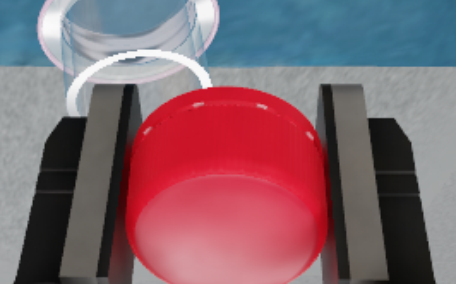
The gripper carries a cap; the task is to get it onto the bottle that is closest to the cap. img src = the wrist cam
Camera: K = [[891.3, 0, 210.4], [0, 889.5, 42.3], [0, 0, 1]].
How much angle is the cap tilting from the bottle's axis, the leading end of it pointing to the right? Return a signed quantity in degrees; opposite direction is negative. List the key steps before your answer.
Leading end at x=227, y=158
10 mm back along its center line: x=226, y=204
If it were straight, that would be at x=238, y=212
The difference has a component of 10.4 px to the left
At about 6.53 px/mm, that's 10.4 / 6.53 = 1.6 mm
Its tail end leans asin(1.6 / 10) = 9° that way, so its leading end points to the right
=> 9
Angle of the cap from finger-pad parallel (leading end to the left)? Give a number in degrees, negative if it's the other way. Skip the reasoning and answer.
1
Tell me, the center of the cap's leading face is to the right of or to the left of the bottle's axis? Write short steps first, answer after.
Leading end at x=227, y=158, bottle at x=140, y=98
Gap along the axis ≈ 14.4 mm
Pushed straight on, it lands at x=212, y=89
Its miss has a component of 73.1 px to the right
Scale that way ≈ 5.86 px/mm
Offset = 73.1 / 5.86 = 12.5 mm
=> right
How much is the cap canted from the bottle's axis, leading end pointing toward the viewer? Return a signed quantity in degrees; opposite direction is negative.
-13
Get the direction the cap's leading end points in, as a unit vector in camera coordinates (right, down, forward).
[0.02, -0.60, 0.80]
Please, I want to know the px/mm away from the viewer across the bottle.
3.6
